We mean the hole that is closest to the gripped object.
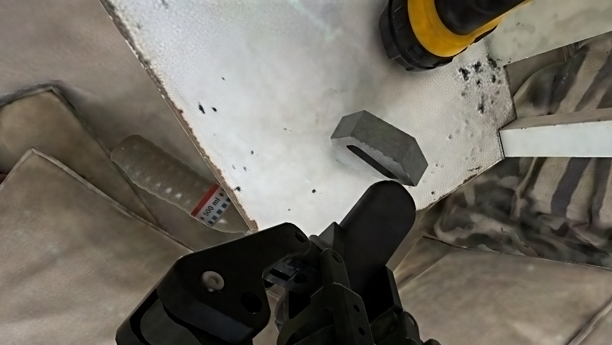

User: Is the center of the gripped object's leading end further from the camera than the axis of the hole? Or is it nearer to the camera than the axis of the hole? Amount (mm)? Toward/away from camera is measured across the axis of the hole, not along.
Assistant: Hard to tell from this view: probably between 3.0 mm nearer and 8.0 mm further. A closer look or another angle would help.
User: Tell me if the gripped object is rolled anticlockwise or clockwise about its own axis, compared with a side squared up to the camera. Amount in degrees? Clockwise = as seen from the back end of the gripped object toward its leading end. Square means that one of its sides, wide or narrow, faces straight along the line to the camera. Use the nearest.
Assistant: 26° clockwise
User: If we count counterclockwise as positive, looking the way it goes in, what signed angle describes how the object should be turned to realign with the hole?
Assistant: -4°
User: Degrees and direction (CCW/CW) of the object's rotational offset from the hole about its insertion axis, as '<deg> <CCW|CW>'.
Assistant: 4 CCW
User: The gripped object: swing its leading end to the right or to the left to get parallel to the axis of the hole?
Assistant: Left
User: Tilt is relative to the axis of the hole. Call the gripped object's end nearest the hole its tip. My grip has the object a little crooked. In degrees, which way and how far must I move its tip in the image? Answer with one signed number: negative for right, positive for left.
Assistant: 8°
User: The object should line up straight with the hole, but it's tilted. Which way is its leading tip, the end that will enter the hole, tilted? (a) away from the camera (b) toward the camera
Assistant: a
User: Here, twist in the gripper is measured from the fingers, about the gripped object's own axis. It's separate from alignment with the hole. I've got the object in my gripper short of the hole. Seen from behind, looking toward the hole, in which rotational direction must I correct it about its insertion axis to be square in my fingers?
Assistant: Counter-clockwise
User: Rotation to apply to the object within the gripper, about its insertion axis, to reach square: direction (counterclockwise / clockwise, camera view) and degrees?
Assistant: counterclockwise, 3°
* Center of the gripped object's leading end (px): [403, 190]
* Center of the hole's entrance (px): [372, 162]
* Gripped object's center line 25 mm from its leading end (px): [381, 219]
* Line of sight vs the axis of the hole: 76°
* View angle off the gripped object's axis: 63°
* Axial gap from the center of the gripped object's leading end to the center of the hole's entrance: 6.2 mm
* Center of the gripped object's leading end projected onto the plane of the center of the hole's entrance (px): [408, 182]
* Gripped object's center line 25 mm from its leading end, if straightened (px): [384, 224]
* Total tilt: 16°
